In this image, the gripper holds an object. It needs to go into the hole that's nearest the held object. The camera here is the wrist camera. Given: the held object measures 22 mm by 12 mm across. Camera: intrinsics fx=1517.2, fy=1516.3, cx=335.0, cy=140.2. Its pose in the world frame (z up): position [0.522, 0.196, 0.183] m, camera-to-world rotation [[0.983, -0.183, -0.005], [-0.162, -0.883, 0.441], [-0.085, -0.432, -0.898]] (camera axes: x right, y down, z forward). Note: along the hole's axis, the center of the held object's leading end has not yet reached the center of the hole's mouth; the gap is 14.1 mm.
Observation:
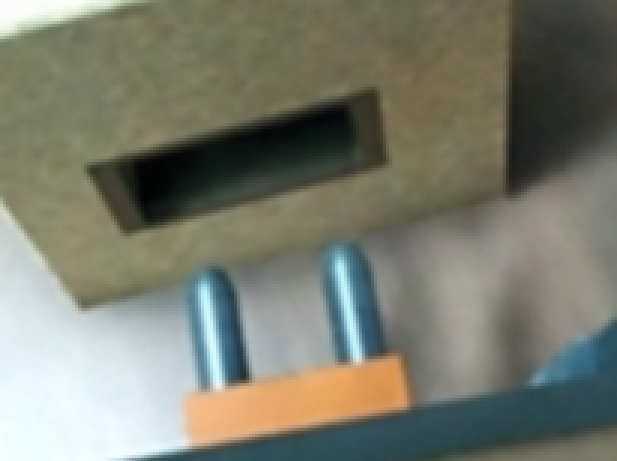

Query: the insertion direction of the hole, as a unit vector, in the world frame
[-0.09, 1.00, 0.00]

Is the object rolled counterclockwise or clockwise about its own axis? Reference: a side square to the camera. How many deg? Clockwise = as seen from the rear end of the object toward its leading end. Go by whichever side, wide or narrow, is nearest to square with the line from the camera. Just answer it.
Counterclockwise, 3°

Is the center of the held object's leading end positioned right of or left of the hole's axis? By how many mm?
Right, 1 mm

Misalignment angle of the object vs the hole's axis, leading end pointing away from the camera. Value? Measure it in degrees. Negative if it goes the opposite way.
-4

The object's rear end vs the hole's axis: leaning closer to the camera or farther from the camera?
Farther

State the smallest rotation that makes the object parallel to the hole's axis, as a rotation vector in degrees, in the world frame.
[-4, 0, 4]

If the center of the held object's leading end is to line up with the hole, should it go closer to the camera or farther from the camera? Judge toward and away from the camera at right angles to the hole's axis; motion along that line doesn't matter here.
Farther

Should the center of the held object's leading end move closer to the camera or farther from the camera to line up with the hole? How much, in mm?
Farther, 5 mm

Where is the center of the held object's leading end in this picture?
(274, 258)

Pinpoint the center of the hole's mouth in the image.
(244, 165)

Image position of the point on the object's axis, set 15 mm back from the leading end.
(298, 397)

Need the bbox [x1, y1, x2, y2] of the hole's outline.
[115, 102, 363, 223]

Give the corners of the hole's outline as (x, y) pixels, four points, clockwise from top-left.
(115, 165), (352, 102), (363, 165), (145, 223)

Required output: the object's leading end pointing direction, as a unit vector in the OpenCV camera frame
[-0.18, -0.91, 0.38]

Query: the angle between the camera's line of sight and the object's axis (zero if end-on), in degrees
71°

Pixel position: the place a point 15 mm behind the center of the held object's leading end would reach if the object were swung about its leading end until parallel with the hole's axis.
(308, 392)

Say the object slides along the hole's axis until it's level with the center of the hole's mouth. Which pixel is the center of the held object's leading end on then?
(244, 142)

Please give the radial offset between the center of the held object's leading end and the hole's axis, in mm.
6 mm
